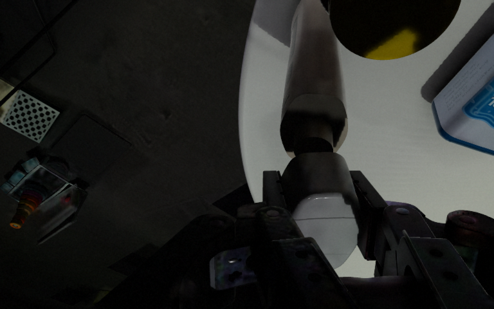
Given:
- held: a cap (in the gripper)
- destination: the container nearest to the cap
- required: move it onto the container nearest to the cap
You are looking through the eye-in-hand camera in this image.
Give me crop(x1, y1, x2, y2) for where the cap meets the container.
crop(240, 90, 430, 280)
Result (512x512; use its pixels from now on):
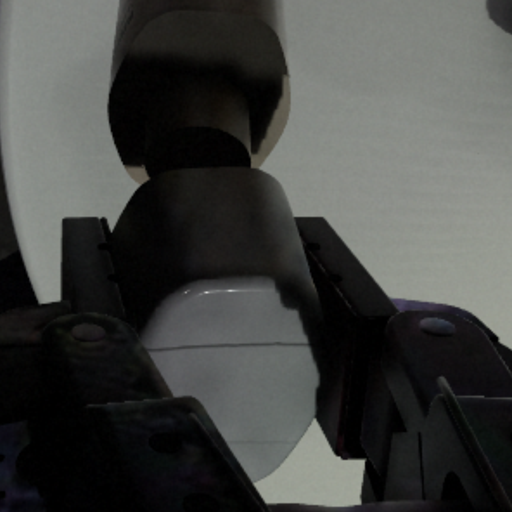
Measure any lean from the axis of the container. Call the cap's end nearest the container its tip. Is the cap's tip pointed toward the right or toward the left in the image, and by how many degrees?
Toward the left, 10°
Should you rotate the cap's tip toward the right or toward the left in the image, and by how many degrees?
Toward the right, 10°
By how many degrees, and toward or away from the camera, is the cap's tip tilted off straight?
9 degrees, away from the camera.
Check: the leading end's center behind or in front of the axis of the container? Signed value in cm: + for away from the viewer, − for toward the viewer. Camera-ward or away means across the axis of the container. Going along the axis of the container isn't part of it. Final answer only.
+0.27
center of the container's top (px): (198, 163)
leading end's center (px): (197, 280)
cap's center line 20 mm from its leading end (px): (221, 379)
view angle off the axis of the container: 48°
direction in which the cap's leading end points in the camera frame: [-0.03, -0.62, 0.78]
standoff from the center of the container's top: 2.25 cm
